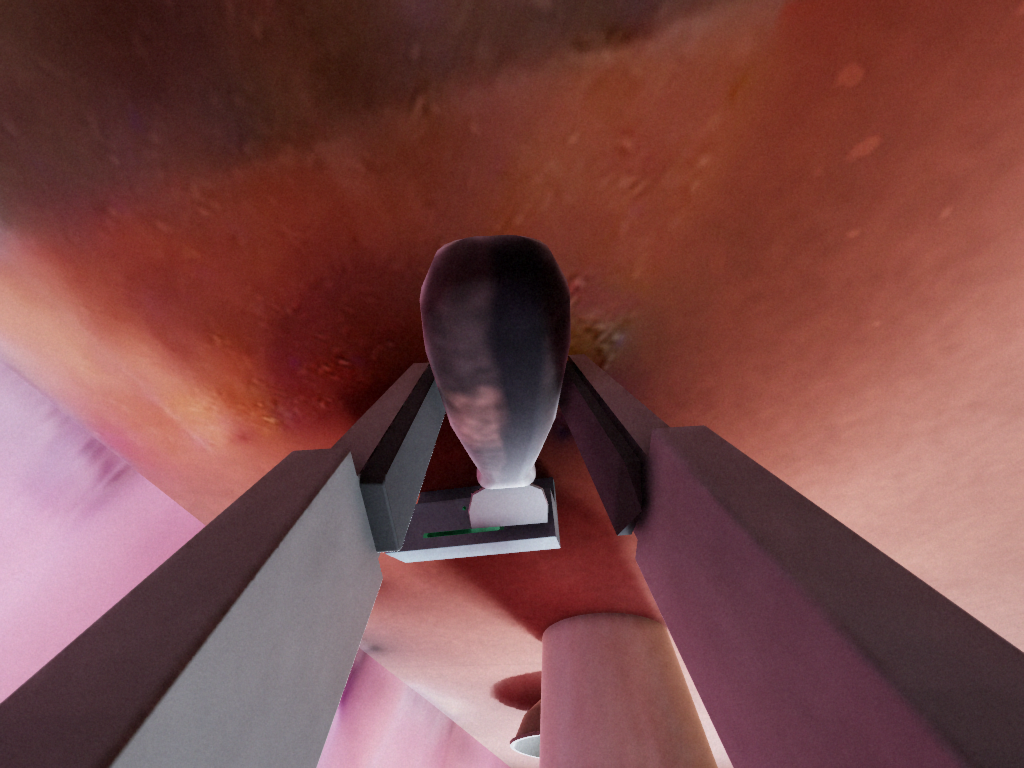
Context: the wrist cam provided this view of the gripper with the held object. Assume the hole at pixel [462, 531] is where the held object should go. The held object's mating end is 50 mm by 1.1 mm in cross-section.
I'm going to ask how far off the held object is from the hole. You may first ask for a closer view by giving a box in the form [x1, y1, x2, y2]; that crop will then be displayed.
[290, 280, 690, 680]
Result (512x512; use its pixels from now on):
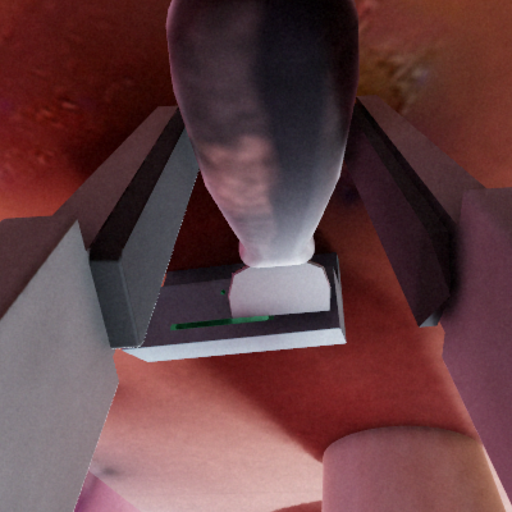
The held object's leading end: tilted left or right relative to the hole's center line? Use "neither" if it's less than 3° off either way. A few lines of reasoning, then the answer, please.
Leading end at (280, 313)
50 mm back along its center line: (279, 285)
If it were straight, that would be at (254, 277)
The difference has a component of 24.0 px right
At about 2.37 px/mm, that's 24.0 / 2.37 = 10.1 mm
Its rear end leans asin(10.1 / 50) = 12° that way, so its leading end points left
Answer: Left
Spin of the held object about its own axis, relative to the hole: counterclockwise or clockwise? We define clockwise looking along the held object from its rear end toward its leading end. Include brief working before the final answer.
Across its leading end, its midline runs from (231, 317) to (330, 309)
Matched to the hole, that would run from (231, 315) to (330, 310)
So it's rolled about 2° counterclockwise
Answer: Counterclockwise
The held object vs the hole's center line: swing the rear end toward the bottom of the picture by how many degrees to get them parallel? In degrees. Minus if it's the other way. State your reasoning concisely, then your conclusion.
Leading end at (280, 313)
50 mm back along its center line: (279, 285)
If it were straight, that would be at (254, 277)
The difference has a component of 8.1 px toward the bottom of the picture
At about 2.43 px/mm, that's 8.1 / 2.43 = 3.3 mm
Its rear end leans asin(3.3 / 50) = 4° that way, so its leading end points toward the top of the picture
Answer: -4
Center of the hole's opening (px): (221, 322)
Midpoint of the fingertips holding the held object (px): (269, 133)
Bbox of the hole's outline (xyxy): [175, 315, 268, 329]
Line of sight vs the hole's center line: 25°
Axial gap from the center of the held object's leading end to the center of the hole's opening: 7.2 mm
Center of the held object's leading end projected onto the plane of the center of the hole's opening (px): (283, 317)
